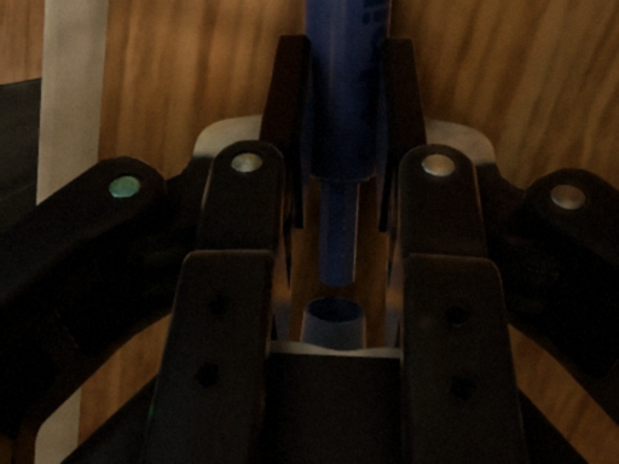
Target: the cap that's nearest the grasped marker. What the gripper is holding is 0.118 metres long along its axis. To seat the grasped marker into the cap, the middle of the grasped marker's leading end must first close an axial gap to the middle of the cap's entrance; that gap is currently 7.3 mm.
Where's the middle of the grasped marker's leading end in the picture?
[336, 279]
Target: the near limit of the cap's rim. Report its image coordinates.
[334, 322]
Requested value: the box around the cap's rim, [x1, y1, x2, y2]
[307, 297, 362, 322]
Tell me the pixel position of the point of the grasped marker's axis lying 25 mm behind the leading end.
[340, 178]
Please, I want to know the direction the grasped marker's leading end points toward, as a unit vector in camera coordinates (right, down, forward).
[-0.02, 0.94, 0.33]
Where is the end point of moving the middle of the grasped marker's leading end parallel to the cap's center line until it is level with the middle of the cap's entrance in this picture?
[334, 306]
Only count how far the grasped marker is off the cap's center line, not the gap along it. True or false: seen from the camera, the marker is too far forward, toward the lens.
False
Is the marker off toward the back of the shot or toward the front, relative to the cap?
Toward the back
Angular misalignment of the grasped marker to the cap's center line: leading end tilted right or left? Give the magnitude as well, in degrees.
1.6 deg right
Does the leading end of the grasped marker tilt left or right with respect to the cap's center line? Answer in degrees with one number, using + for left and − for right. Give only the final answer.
-1.6
